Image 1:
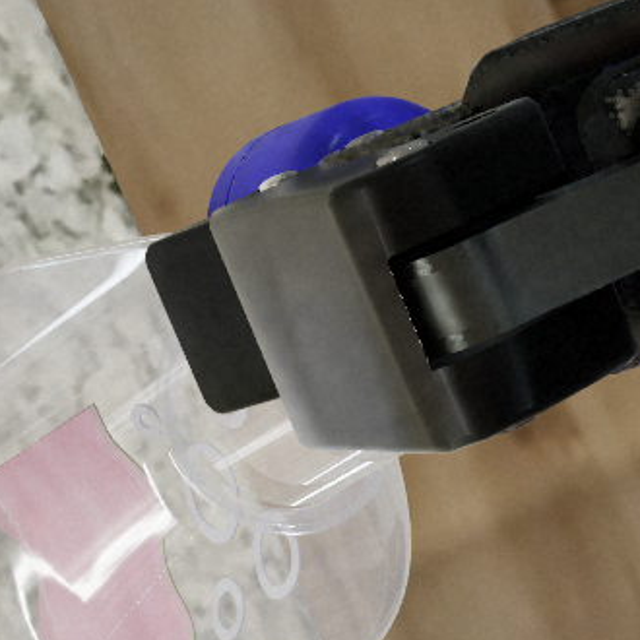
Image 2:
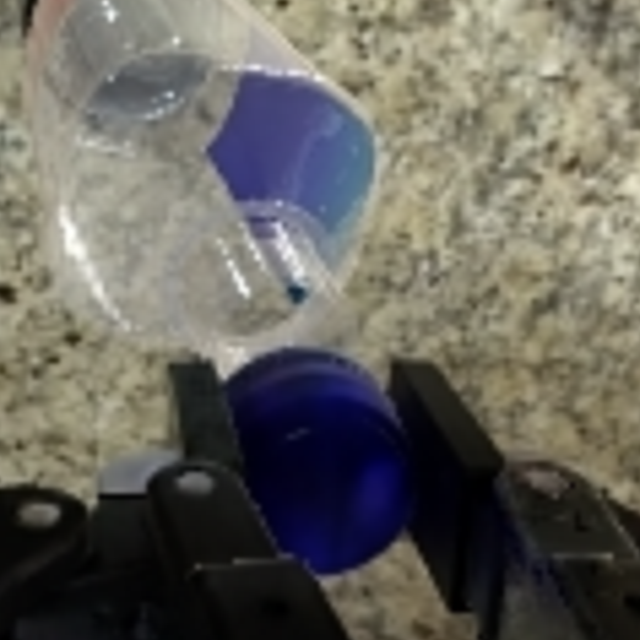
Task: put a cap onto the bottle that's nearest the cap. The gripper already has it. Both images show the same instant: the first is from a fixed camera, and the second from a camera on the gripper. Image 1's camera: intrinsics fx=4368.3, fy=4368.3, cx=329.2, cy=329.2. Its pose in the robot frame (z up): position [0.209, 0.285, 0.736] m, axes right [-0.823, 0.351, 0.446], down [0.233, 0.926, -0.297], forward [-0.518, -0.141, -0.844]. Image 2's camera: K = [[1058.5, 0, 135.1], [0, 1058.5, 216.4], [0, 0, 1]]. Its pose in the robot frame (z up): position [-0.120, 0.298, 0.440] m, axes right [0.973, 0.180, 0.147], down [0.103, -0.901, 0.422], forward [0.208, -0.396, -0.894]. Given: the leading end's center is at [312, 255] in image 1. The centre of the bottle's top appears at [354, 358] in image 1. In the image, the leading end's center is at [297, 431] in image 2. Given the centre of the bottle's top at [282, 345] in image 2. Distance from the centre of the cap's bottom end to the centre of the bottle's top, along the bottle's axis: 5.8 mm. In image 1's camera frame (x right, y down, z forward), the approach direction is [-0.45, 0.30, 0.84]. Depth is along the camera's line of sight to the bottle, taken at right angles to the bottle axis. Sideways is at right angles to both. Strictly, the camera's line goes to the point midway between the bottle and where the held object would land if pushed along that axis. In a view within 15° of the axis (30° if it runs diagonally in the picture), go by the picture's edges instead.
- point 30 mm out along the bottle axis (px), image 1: [475, 280]
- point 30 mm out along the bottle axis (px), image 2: [342, 463]
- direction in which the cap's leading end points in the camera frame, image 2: [-0.04, -0.31, 0.95]
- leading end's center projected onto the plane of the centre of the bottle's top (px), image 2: [287, 410]
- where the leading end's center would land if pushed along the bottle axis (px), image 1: [290, 270]
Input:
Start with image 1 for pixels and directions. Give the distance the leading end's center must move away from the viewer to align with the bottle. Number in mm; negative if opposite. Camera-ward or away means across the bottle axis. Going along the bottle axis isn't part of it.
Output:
0.5
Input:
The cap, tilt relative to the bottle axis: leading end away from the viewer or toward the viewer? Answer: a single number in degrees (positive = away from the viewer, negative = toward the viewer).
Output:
-5
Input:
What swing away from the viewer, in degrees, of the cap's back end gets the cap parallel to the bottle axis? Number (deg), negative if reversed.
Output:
-5
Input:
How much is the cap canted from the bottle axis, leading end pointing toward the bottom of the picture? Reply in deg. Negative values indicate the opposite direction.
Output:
-8
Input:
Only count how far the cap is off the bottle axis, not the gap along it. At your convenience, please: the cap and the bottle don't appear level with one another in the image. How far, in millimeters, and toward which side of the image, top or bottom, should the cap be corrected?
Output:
Toward the bottom, 12.9 mm
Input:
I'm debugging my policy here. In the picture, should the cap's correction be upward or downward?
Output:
Downward
